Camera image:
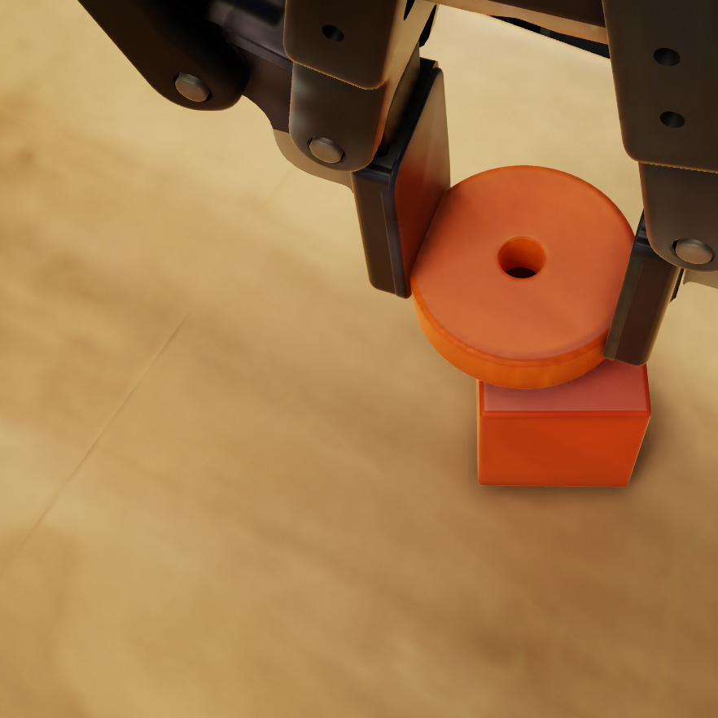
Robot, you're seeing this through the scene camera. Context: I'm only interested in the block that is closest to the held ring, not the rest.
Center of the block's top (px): (560,327)
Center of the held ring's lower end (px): (522,288)
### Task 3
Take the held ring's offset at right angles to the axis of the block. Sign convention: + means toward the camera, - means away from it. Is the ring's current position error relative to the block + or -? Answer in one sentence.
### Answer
The error is -.
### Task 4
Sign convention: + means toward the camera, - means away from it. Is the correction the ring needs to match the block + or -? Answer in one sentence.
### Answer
The correction is +.
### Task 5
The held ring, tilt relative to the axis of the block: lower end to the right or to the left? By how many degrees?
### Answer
Right, 1 degree
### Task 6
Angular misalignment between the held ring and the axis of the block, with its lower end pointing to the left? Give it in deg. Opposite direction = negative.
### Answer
-1
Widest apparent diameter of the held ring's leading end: 222 px
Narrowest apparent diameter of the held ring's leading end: 195 px
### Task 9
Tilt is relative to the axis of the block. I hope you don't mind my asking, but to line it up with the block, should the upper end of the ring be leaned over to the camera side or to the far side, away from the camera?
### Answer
Far side
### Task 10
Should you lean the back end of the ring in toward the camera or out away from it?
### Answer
away
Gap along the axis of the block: 5.6 mm
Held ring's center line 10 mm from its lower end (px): (524,259)
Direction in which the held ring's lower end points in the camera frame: [0.07, 0.47, 0.88]
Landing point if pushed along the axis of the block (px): (520,305)
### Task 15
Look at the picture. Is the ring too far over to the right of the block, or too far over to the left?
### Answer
left
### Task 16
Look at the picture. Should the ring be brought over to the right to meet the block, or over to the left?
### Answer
right
